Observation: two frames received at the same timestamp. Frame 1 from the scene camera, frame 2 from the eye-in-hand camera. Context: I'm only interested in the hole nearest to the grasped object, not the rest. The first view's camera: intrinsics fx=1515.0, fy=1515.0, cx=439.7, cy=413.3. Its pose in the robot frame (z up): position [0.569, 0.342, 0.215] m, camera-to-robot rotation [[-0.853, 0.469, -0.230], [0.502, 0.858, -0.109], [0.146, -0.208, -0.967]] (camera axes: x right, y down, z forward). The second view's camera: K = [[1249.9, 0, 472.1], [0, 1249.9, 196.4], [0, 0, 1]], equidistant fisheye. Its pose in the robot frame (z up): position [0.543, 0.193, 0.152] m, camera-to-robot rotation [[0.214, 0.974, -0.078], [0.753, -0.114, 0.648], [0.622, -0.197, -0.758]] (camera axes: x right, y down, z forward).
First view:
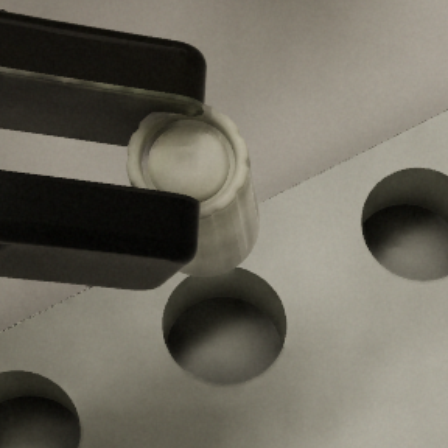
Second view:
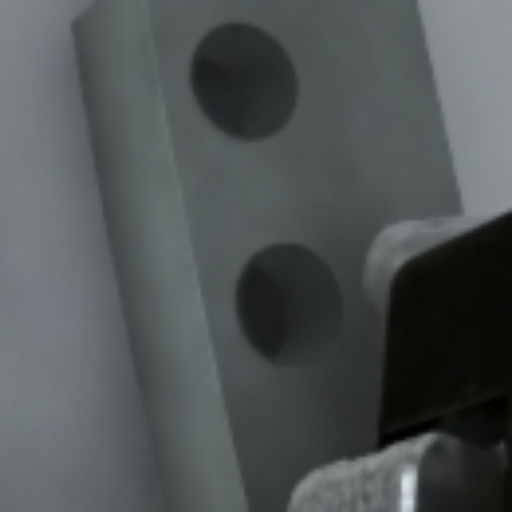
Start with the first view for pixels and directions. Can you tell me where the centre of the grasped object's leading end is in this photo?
(203, 222)
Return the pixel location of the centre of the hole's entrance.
(224, 324)
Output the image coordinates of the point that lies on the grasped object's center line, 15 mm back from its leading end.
(195, 191)
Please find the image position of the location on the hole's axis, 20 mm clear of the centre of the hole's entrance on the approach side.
(226, 286)
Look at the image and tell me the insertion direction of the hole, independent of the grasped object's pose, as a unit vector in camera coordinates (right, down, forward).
[-0.15, 0.21, 0.97]
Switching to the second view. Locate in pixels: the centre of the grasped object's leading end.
(408, 280)
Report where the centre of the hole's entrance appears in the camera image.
(290, 304)
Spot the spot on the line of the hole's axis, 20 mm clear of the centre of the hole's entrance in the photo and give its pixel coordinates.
(365, 285)
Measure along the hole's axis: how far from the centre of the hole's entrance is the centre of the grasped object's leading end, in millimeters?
36 mm
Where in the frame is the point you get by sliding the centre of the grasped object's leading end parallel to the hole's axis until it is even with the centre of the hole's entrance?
(265, 315)
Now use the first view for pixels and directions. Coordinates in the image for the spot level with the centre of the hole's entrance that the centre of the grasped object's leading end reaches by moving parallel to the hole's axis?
(204, 301)
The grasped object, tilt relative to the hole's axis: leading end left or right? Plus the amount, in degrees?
3° right
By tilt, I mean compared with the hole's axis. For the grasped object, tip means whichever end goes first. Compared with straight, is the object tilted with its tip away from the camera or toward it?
It's tilted with its tip away from the camera.
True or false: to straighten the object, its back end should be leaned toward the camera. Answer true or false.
false
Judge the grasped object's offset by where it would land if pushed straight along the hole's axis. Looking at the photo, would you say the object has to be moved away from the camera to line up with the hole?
No
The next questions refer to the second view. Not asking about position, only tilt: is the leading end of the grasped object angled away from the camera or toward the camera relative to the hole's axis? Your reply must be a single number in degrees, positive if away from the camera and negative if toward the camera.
-3
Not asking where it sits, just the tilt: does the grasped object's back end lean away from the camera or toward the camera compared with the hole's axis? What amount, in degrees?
3° away
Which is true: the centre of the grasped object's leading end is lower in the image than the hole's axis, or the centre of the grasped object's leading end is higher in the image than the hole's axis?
Lower
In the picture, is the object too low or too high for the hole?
It's too low in the picture.
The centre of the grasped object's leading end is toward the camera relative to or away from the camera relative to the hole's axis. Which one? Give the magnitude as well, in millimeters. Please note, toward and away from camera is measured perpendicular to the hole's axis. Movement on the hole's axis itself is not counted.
5 mm toward
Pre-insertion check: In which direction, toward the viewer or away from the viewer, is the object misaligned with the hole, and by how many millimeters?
Toward the viewer, 5 mm
